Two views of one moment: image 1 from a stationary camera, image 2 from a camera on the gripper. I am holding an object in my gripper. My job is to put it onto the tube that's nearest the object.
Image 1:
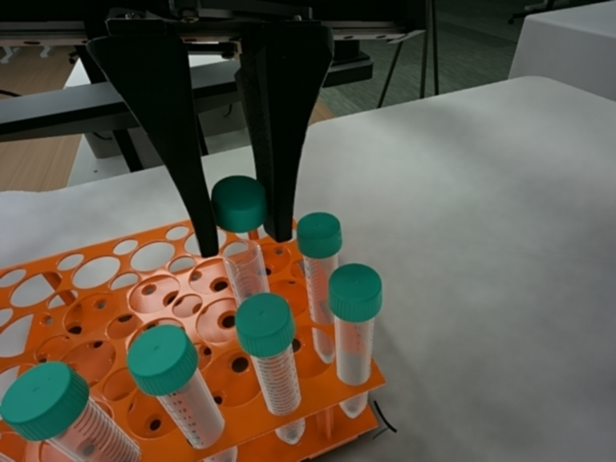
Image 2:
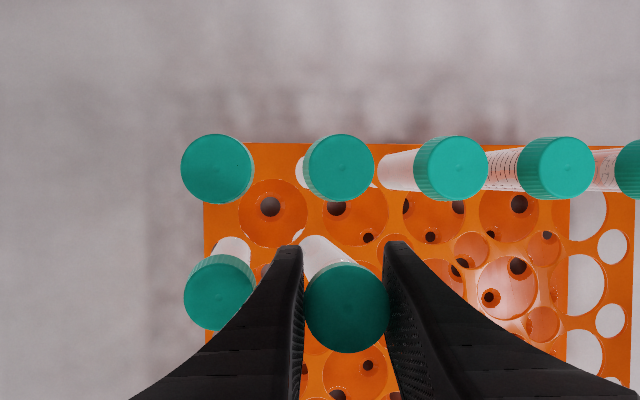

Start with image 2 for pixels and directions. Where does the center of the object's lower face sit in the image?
(344, 304)
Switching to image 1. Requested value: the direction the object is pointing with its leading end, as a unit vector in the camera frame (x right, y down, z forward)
[-0.12, 0.66, 0.74]
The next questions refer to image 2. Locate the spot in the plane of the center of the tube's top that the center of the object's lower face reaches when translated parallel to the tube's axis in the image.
(331, 285)
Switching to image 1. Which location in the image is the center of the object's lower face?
(239, 213)
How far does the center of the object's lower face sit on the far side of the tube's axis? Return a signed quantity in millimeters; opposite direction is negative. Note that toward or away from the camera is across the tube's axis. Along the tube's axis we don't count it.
0
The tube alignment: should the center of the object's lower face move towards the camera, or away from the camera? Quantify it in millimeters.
0 mm
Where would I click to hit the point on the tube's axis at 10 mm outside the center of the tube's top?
(237, 234)
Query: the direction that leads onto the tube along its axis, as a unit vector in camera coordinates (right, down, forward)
[0.07, 0.76, 0.65]
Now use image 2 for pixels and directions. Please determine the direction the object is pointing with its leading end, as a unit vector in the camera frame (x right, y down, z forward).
[0.00, 0.14, 0.99]
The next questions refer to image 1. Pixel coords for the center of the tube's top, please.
(241, 252)
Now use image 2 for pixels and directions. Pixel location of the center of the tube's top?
(341, 285)
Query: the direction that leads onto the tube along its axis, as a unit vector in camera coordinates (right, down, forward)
[-0.14, -0.05, 0.99]
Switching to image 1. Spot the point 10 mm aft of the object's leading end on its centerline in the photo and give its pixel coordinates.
(238, 194)
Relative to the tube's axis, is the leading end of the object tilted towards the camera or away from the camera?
away
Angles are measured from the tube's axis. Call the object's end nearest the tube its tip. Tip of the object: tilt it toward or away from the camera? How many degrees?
Toward, 10°
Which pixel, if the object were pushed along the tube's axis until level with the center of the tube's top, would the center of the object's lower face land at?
(248, 250)
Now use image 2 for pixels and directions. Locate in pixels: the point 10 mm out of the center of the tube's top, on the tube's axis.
(348, 294)
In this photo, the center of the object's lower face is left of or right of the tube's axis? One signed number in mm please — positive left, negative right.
3
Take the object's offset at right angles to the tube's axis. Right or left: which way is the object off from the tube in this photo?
It's off to the left.
